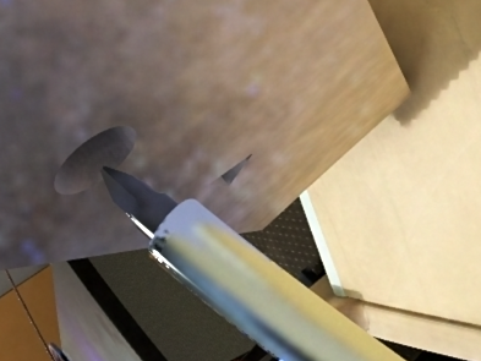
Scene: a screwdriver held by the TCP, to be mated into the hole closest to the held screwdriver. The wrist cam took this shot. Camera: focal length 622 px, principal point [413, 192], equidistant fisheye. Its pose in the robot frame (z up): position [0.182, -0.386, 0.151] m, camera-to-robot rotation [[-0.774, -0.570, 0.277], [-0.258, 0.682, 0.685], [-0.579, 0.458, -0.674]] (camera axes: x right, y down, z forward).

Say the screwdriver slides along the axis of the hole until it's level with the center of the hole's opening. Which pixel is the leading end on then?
[96, 159]
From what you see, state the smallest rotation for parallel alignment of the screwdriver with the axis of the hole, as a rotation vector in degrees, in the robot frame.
[3, 10, -6]
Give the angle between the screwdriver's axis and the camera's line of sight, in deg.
66°
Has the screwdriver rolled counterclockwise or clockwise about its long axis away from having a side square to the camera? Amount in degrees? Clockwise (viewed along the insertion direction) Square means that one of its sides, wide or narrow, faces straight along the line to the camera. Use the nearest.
counterclockwise, 8°
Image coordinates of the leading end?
[102, 168]
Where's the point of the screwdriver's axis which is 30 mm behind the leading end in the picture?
[275, 310]
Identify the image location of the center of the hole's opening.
[95, 161]
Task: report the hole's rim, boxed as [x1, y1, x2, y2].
[54, 125, 136, 194]
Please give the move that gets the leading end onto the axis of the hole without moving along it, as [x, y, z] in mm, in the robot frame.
[0.1, 0.3, 0.1]
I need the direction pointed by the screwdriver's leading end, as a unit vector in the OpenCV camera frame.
[-0.80, -0.60, 0.00]
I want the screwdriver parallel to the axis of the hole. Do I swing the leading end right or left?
right
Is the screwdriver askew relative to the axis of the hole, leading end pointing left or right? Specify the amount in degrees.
left, 12°
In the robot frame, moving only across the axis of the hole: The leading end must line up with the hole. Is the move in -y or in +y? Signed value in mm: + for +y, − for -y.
0.3
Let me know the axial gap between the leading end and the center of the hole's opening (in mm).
1.6 mm
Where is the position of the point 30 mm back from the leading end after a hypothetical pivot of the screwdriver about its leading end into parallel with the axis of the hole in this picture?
[240, 346]
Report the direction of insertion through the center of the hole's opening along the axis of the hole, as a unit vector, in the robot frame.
[0.95, -0.30, 0.00]
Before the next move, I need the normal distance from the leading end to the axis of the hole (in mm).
0.3 mm
